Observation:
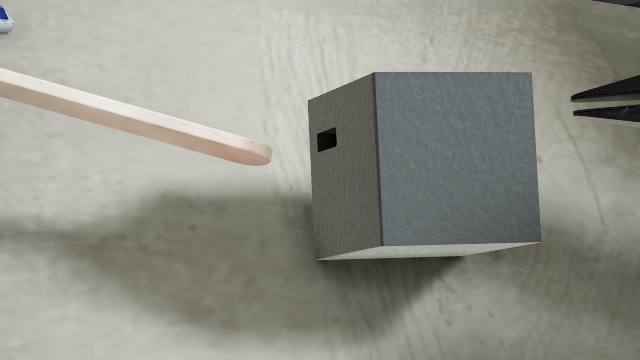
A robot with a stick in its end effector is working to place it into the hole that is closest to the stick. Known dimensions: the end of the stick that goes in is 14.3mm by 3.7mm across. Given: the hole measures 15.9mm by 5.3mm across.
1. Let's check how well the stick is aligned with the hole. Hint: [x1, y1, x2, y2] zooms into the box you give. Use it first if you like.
[70, 10, 400, 340]
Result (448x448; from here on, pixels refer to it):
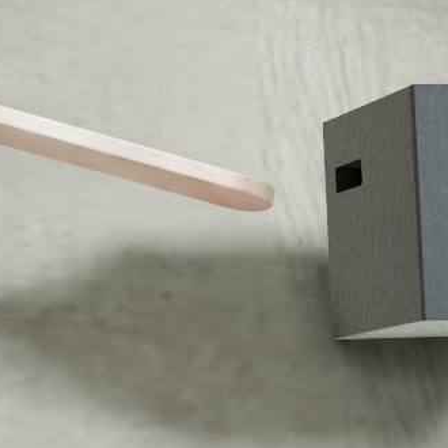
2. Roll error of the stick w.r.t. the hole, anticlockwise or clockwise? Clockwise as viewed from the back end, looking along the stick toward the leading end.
anticlockwise
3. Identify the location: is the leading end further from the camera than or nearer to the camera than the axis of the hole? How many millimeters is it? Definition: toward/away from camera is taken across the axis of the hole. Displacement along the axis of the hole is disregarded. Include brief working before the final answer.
Leading end at (270, 201), hole at (348, 176)
Gap along the axis ≈ 16.9 mm
Pushed straight in, it lands at (349, 200)
Its miss has a component of 0.4 px nearer to the camera
Scale that way ≈ 1.64 px/mm
Offset = 0.4 / 1.64 = 0.2 mm
Answer: nearer, 0.2 mm
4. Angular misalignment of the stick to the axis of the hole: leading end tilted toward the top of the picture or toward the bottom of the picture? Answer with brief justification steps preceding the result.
Leading end at (270, 201)
50 mm back along its center line: (40, 136)
If it were straight, that would be at (28, 204)
The difference has a component of 67.1 px toward the top of the picture
At about 5.09 px/mm, that's 67.1 / 5.09 = 13.2 mm
Its back end leans asin(13.2 / 50) = 15° that way, so its leading end points toward the bottom of the picture
Answer: down
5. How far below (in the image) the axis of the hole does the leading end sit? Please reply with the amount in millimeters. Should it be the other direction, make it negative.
5.0
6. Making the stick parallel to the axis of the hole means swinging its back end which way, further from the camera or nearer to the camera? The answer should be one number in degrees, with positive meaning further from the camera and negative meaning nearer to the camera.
3
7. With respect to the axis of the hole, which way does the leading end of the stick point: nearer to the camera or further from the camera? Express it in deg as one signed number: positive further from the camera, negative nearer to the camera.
3
